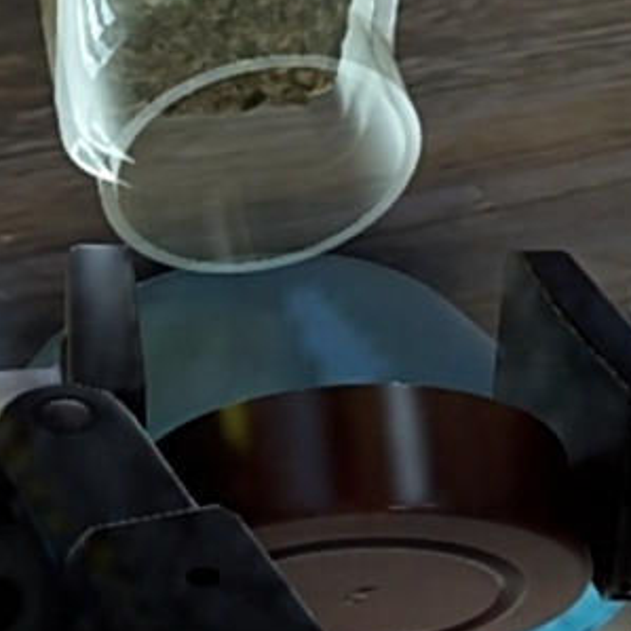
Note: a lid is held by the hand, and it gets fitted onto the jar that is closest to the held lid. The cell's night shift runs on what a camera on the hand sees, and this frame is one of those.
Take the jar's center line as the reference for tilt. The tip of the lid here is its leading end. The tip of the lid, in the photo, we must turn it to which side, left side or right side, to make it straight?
left
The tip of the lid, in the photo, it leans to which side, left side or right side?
right
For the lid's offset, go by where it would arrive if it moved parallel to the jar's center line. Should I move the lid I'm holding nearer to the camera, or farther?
I should move it nearer.
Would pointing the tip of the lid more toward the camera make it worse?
Yes
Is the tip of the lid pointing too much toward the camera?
Yes
